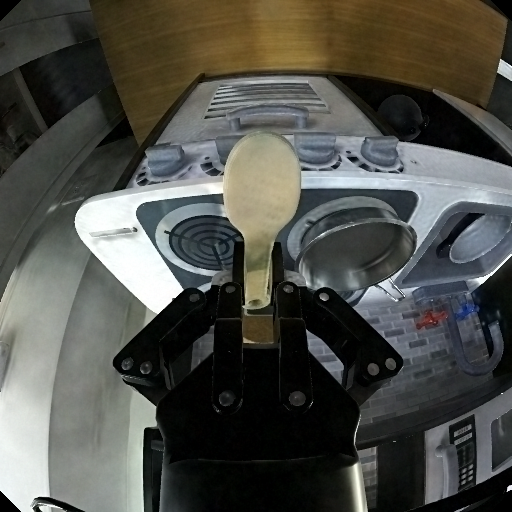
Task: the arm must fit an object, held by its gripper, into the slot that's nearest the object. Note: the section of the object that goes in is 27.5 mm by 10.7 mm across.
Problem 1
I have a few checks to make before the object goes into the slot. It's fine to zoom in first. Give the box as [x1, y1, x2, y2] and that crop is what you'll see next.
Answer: [200, 230, 300, 330]
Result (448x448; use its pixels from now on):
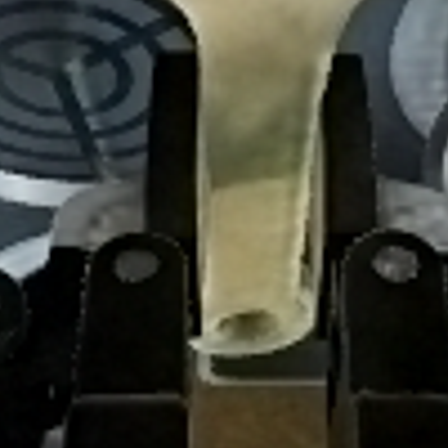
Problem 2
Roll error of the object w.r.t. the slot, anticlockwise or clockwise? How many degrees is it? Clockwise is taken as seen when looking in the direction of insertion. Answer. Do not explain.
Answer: anticlockwise, 7°
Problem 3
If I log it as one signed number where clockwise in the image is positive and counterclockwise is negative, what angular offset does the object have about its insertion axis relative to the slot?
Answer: -7°
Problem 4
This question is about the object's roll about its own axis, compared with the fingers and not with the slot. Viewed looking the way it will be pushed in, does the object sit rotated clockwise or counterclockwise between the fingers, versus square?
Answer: counterclockwise
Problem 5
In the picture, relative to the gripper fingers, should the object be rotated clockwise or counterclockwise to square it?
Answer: It should be rotated clockwise.
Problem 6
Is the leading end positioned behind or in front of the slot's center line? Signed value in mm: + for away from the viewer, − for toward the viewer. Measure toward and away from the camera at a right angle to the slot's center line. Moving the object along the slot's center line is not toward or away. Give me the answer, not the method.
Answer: 1
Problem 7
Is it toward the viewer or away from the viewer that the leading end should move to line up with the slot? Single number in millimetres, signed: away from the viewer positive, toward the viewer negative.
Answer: -1
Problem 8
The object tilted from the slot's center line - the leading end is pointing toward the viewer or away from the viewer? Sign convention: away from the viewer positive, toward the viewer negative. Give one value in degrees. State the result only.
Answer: -4
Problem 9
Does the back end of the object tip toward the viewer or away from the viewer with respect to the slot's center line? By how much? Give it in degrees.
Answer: away, 4°
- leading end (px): [244, 336]
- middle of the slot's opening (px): [285, 348]
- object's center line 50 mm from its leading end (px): [253, 202]
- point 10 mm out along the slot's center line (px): [288, 328]
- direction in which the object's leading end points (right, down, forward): [-0.04, 0.62, 0.78]
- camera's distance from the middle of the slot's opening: 22.4 cm
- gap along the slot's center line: 1 mm
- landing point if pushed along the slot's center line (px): [244, 337]
